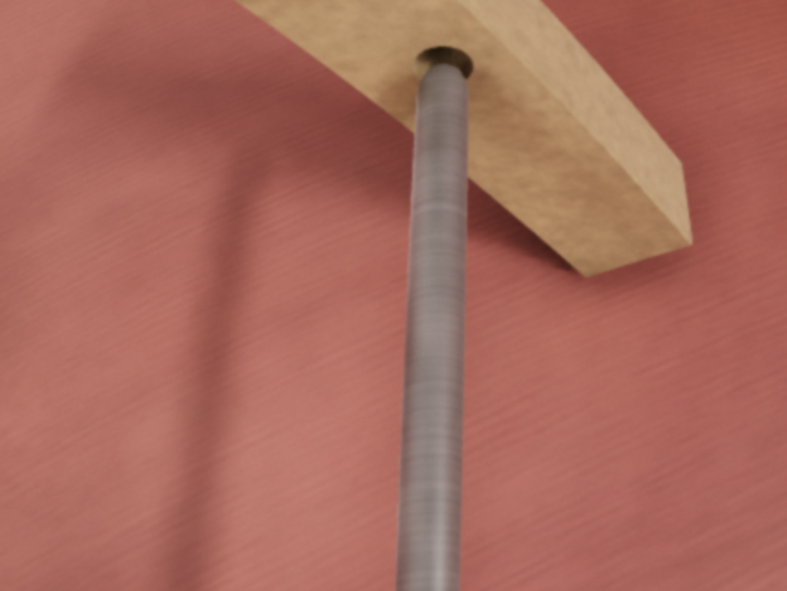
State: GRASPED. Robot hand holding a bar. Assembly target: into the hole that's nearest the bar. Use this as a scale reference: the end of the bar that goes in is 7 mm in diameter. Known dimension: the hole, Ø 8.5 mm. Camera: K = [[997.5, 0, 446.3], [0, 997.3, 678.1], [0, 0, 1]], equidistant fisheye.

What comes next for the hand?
Shift the bar 2 mm away from the camera. Then push it straight in.

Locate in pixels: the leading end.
(443, 75)

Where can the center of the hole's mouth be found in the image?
(443, 66)

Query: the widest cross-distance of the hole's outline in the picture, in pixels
61 px

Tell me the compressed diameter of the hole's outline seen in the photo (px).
40 px

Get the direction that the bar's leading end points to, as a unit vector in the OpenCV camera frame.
[0.02, -0.98, 0.18]

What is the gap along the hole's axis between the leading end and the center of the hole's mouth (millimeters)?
3 mm

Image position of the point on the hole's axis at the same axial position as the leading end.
(443, 83)

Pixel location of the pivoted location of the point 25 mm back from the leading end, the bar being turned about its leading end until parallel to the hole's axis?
(443, 216)

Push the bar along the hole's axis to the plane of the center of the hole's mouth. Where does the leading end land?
(443, 58)

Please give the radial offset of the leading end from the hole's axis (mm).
2 mm
